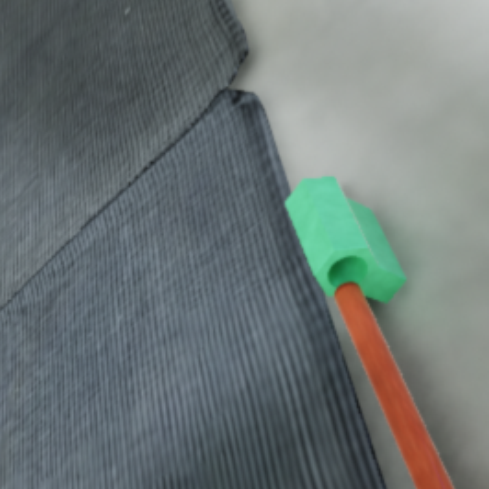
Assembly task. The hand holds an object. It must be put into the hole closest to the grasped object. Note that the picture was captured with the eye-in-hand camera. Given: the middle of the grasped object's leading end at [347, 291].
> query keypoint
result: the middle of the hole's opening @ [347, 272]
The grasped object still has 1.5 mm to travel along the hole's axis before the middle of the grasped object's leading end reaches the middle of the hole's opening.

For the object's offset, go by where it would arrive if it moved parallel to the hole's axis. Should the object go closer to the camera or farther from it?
Closer

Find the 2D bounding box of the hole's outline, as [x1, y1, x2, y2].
[327, 255, 367, 288]

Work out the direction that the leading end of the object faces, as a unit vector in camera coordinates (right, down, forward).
[-0.30, -0.60, 0.74]

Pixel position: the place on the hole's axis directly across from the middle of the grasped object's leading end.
[349, 275]

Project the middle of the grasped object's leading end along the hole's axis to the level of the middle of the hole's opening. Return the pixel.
[345, 288]
